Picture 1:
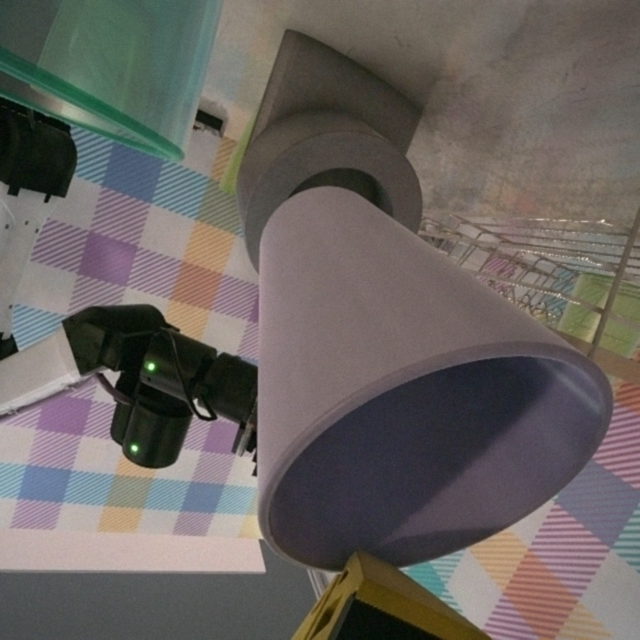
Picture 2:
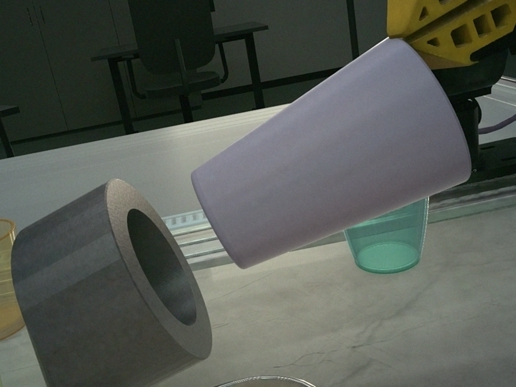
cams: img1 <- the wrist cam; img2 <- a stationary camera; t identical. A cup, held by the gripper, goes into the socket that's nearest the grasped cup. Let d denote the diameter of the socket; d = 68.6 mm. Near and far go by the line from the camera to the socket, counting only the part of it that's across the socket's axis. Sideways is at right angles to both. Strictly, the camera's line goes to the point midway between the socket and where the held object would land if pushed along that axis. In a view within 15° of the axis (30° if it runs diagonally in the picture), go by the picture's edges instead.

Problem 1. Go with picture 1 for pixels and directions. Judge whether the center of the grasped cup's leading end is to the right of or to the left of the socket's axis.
Left
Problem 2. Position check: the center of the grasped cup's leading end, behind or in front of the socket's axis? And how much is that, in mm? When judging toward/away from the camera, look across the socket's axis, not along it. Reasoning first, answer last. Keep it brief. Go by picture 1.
Picture 1: leading end at (322, 247), socket at (336, 228)
Picture 2: leading end at (216, 221), socket at (163, 266)
Let g be the gap along the axis, d the offset away from picture 1's camera, and s the offset to the right in picture 1
s ≈ -11.4 mm
In picture 1 it looks 3.8 mm out along the axis: 0.5 g + 0.86 d + 0.04 s = 3.8
In picture 2 it looks 36.8 mm out along the axis: 0.96 g - 0.26 d - 0.06 s = 36.8
Solving: g = 33.7 mm, d = -14.6 mm
Answer: 14.6 mm in front
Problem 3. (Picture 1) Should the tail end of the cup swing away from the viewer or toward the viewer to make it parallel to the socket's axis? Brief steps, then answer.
If it were straight, the cup would be seen about 32° from end-on
It's seen about 30° from end-on
Its tail end leans 32 - 30 = 2° toward the viewer, so its leading end points away from the viewer
Answer: Away
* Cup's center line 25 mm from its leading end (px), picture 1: (334, 272)
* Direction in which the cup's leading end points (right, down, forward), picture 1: [-0.22, -0.59, 0.78]
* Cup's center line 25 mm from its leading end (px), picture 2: (256, 199)
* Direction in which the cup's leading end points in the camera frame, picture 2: [-0.88, 0.47, 0.04]
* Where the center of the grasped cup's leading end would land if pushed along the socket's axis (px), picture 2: (164, 249)
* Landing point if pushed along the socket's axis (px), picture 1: (307, 218)
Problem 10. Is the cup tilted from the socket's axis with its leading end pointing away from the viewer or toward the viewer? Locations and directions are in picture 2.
Toward
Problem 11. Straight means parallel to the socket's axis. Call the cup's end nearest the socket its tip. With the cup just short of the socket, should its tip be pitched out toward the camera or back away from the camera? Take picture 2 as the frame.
Back away from the camera
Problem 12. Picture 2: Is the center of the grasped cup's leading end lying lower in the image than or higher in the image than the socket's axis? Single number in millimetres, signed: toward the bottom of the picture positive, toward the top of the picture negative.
-7.5
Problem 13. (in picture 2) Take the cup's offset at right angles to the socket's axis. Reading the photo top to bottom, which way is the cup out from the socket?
Toward the top
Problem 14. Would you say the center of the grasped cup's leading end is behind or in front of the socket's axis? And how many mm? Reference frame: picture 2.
17.0 mm behind
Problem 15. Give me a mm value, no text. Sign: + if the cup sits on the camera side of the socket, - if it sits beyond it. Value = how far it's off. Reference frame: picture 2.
-17.0
